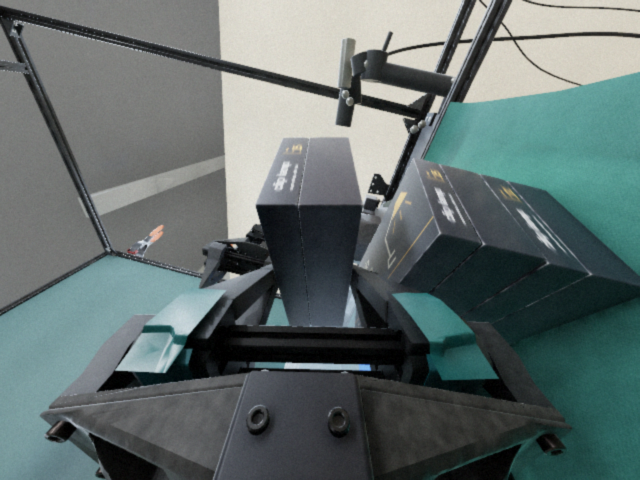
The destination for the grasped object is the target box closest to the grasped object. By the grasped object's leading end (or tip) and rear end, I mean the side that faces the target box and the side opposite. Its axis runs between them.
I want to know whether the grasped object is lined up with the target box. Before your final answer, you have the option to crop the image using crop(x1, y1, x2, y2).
crop(200, 80, 550, 430)
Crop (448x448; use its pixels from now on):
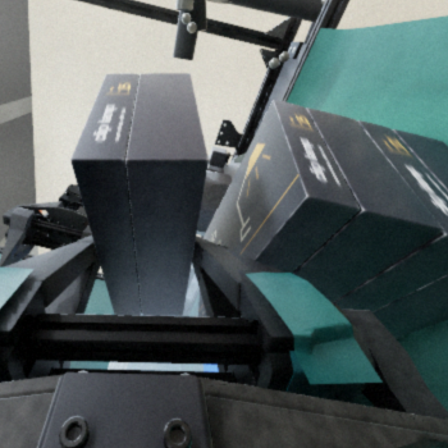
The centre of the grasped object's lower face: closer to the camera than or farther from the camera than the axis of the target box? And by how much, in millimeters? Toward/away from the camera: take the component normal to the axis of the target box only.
Unclear from this view: probably between 7.0 mm closer and 6.0 mm farther. I'd look again from closer, or from another side.
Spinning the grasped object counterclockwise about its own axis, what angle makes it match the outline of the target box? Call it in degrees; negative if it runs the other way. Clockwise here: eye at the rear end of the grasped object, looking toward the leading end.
0
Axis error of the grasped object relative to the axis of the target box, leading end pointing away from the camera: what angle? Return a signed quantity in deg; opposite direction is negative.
-1
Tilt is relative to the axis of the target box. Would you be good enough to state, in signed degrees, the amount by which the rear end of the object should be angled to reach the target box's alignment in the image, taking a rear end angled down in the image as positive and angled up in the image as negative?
-14°
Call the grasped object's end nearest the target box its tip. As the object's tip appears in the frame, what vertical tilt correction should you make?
Tip tilted down
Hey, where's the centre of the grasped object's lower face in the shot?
x=186, y=207
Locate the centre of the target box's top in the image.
x=230, y=226
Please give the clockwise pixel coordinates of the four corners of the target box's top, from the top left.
x=273, y=98, x=306, y=195, x=196, y=330, x=202, y=238
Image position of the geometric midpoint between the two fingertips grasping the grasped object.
x=148, y=238
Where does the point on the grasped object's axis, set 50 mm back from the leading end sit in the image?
x=112, y=207
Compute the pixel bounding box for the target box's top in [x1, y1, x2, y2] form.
[196, 98, 306, 330]
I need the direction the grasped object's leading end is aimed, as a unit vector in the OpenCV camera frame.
[1.00, 0.01, -0.03]
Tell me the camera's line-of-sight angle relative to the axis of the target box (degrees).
74 degrees
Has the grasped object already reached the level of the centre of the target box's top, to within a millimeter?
No
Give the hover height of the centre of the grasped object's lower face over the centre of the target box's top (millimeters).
32.2 mm
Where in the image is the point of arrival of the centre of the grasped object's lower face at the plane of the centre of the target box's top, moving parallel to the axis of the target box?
x=232, y=219
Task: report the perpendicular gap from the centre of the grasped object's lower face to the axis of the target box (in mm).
5.1 mm
